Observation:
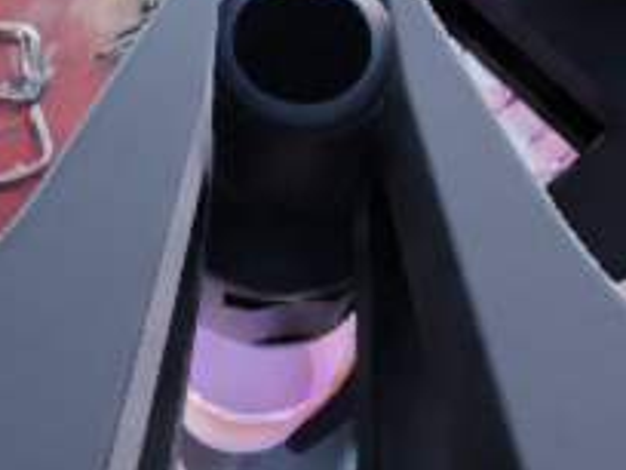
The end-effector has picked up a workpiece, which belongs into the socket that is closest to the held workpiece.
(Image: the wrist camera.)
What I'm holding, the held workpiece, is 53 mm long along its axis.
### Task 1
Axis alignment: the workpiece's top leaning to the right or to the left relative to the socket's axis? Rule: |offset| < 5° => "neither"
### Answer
neither
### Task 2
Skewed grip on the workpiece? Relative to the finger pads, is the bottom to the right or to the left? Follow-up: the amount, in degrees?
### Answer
0.3° right
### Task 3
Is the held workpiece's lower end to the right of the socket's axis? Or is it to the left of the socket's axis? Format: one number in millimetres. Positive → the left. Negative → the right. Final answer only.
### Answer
0
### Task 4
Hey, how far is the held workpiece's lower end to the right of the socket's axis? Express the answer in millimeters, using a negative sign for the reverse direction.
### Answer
0
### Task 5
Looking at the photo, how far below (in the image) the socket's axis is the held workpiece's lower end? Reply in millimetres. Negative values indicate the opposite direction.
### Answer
-4
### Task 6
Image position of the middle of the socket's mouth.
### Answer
(259, 319)
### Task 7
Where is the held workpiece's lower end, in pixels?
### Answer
(270, 240)
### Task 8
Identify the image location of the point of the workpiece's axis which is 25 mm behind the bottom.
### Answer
(281, 170)
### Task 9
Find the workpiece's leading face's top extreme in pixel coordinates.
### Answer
(275, 138)
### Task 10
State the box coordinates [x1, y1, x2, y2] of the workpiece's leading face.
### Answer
[157, 138, 379, 352]
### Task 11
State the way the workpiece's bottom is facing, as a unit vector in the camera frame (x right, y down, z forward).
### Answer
[-0.15, 0.41, 0.90]
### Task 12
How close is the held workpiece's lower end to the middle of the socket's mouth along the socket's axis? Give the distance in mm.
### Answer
Can't tell exactly when looking along the axis: about 27 to 43 mm. A side view would help.
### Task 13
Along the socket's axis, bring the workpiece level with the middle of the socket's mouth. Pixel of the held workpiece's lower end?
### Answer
(258, 294)
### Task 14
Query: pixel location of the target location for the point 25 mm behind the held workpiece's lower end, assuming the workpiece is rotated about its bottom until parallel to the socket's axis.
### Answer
(284, 174)
